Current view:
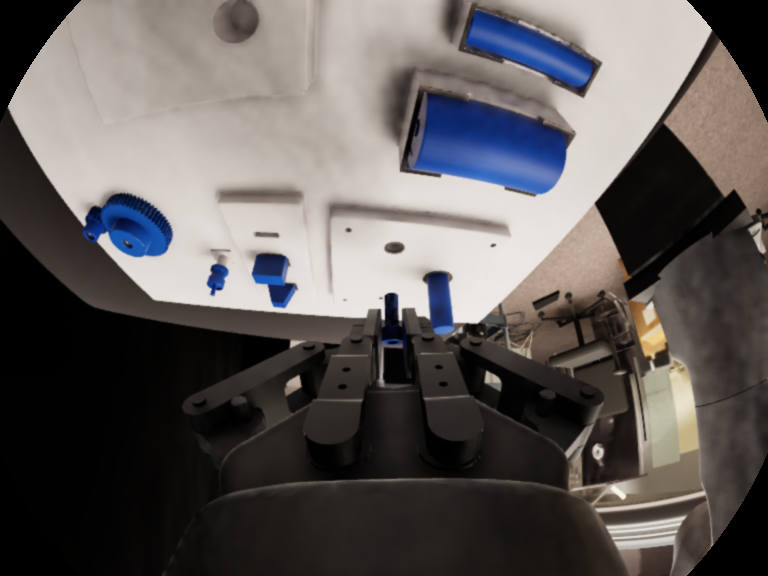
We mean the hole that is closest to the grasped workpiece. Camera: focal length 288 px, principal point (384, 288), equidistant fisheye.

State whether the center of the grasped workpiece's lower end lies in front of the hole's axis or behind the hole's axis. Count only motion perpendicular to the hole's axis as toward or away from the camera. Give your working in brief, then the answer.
Leading end at (391, 295), hole at (394, 248)
Gap along the axis ≈ 29.5 mm
Pushed straight in, it lands at (390, 253)
Its miss has a component of 5.8 px away from the viewer
Scale that way ≈ 0.94 px/mm
Offset = 5.8 / 0.94 = 6.2 mm
Final answer: Behind
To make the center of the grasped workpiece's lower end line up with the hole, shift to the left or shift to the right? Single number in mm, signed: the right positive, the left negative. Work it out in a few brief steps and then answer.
Leading end at (391, 295), hole at (394, 248)
Gap along the axis ≈ 29.5 mm
Pushed straight in, it lands at (390, 253)
Its miss has a component of 3.9 px to the left
Scale that way ≈ 1.6 px/mm
Offset = 3.9 / 1.6 = 2.4 mm
Final answer: 2.4
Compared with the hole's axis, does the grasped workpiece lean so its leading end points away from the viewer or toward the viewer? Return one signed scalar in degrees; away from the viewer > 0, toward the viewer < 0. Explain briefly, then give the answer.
Leading end at (391, 295)
20 mm back along its center line: (392, 328)
If it were straight, that would be at (391, 327)
The difference has a component of 0.6 px away from the viewer
At about 0.64 px/mm, that's 0.6 / 0.64 = 0.9 mm
Its back end leans asin(0.9 / 20) = 3° that way, so its leading end points toward the viewer
Final answer: -3
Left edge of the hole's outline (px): (387, 248)
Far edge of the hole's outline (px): (394, 252)
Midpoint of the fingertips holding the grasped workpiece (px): (392, 330)
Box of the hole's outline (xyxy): [387, 243, 401, 252]
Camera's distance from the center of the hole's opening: 17.8 cm
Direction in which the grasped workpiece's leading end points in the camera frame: [-0.01, -0.90, 0.44]
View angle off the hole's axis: 53°
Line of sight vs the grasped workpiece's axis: 65°
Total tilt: 3°
